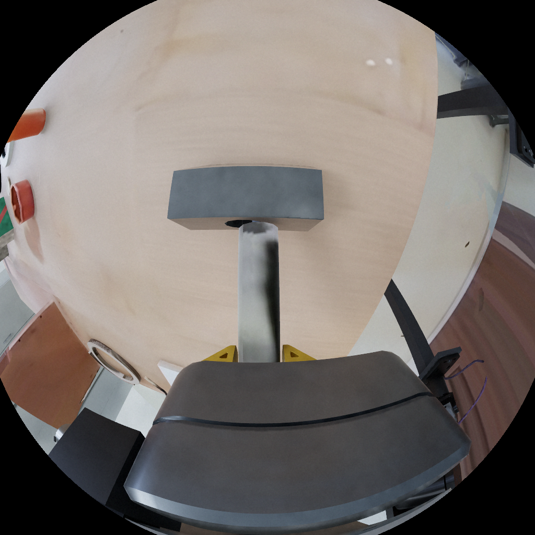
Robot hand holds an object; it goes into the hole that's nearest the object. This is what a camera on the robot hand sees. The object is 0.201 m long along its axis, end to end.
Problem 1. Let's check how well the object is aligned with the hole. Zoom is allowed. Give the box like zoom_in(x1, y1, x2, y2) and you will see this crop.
zoom_in(160, 170, 350, 360)
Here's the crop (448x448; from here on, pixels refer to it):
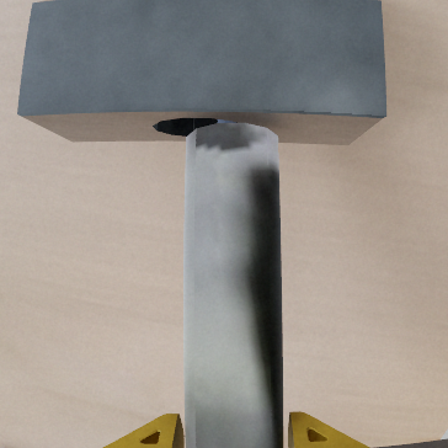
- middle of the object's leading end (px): (232, 140)
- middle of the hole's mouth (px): (200, 128)
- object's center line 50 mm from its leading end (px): (230, 315)
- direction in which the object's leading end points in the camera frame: [0.00, -0.98, 0.18]
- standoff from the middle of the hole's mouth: 4.1 mm
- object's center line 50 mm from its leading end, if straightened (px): (228, 312)
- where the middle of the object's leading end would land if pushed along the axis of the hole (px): (232, 126)
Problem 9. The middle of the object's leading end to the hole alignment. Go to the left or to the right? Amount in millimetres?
left, 9.4 mm
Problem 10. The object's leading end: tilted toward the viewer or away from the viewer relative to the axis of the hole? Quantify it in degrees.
away, 11°
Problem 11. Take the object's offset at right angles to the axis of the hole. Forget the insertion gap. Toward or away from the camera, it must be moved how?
Away from the camera
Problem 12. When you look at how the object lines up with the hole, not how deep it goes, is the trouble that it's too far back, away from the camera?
No
